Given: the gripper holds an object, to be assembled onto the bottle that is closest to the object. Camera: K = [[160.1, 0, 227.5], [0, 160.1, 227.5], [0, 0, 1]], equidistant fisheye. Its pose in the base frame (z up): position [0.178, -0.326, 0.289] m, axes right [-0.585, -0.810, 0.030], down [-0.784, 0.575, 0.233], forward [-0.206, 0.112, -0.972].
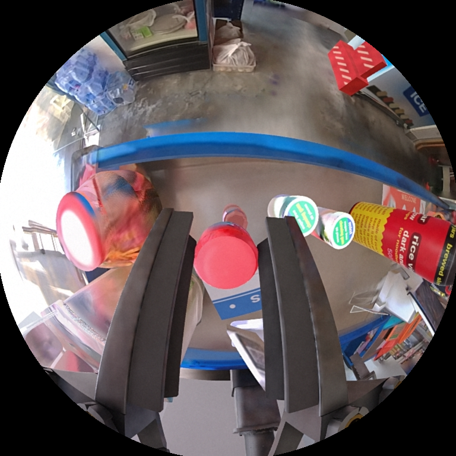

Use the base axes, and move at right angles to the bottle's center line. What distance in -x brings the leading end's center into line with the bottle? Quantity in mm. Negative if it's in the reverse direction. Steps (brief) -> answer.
Move right ≈ 12.6 mm, along [-0.59, -0.81, 0.00]
Move down in the image ≈ 4.9 mm, along [-0.81, 0.59, 0.00]
x: 12.6 × -0.59 + 4.9 × -0.81 = -11.4 mm
So: +11.4

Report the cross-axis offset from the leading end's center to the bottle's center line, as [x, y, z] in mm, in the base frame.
[-11.3, -7.4, 0.0]

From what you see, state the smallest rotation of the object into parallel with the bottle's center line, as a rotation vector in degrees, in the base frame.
[0, 0, 0]

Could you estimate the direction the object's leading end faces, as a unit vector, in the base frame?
[0.00, -0.01, -1.00]

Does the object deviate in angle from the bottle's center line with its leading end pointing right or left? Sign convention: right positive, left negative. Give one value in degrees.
0

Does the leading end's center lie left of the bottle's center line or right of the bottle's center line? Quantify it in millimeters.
12.6 mm left

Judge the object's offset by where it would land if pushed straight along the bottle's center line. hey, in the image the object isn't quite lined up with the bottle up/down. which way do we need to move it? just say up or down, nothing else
down

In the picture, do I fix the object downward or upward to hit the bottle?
Fix it downward in the picture.
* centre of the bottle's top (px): (236, 224)
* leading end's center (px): (225, 248)
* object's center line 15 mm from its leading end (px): (226, 260)
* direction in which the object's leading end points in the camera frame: [-0.02, -0.24, 0.97]
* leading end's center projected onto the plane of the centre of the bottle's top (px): (224, 219)
